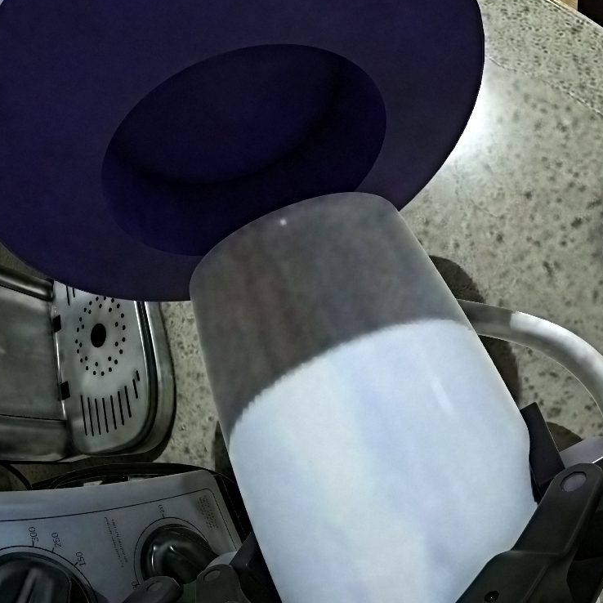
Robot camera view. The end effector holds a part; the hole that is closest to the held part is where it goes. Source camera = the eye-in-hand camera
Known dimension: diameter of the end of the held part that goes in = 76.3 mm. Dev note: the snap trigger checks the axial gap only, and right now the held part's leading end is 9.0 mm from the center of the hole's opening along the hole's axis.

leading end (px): [293, 252]
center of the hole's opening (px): [252, 174]
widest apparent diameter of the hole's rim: 296 px
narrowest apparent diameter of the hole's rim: 195 px
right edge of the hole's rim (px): [386, 121]
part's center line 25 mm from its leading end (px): [322, 322]
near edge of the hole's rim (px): [205, 59]
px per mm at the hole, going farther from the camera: 2.3
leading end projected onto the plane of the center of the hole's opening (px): [284, 230]
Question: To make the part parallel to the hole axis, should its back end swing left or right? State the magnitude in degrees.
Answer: 0°
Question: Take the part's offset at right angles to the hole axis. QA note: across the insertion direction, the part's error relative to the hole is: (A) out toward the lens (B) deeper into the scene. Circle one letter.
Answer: B
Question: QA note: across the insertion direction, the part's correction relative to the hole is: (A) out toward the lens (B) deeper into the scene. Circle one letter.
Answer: A
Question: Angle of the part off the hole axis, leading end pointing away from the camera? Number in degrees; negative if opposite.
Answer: -5
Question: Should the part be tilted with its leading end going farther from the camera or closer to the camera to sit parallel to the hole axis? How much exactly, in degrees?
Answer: 5° farther
